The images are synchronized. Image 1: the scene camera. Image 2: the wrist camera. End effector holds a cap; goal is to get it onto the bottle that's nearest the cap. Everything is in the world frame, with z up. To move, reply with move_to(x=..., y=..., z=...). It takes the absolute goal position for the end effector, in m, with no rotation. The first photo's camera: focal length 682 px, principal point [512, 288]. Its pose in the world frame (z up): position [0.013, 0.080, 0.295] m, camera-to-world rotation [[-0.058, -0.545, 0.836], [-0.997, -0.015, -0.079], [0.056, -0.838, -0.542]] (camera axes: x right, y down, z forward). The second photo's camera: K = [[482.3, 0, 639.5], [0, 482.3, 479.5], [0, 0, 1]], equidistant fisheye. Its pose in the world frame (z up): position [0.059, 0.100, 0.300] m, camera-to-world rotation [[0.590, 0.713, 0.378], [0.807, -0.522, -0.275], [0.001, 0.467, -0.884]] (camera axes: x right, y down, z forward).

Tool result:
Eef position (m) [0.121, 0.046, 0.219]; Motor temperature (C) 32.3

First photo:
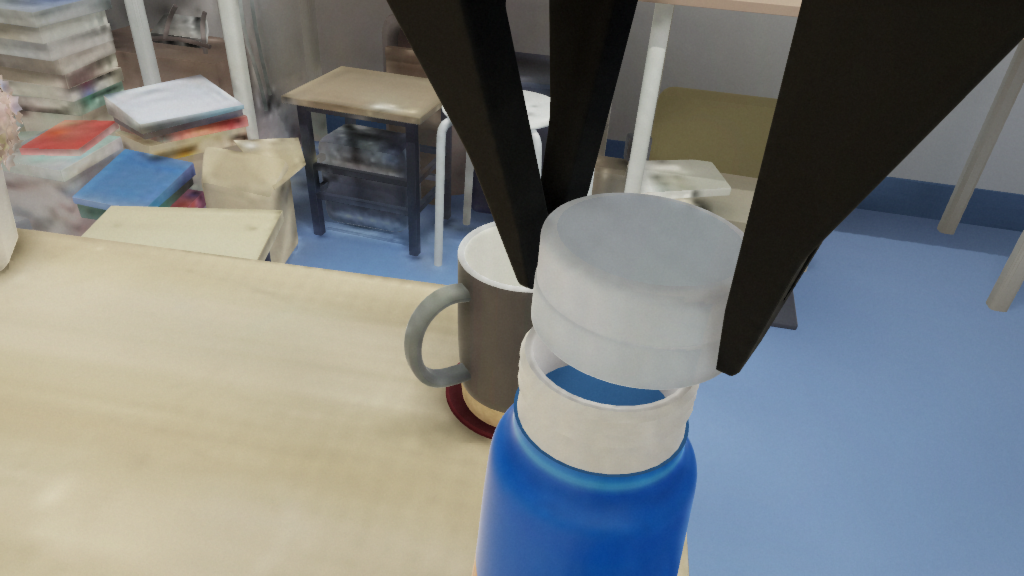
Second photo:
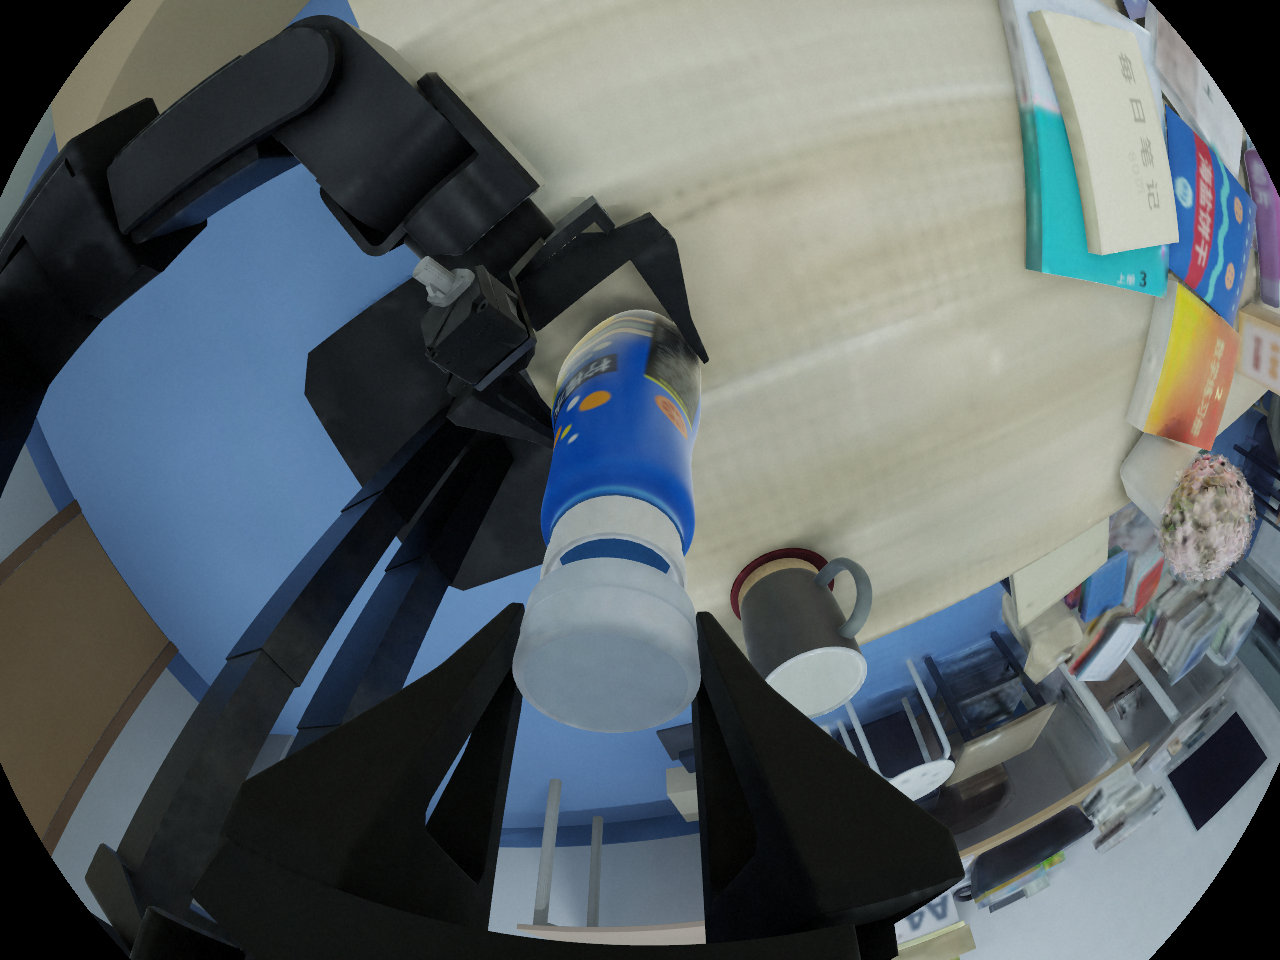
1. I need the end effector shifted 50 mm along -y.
move_to(x=0.121, y=-0.004, z=0.219)
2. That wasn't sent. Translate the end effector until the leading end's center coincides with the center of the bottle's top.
move_to(x=0.115, y=0.051, z=0.216)
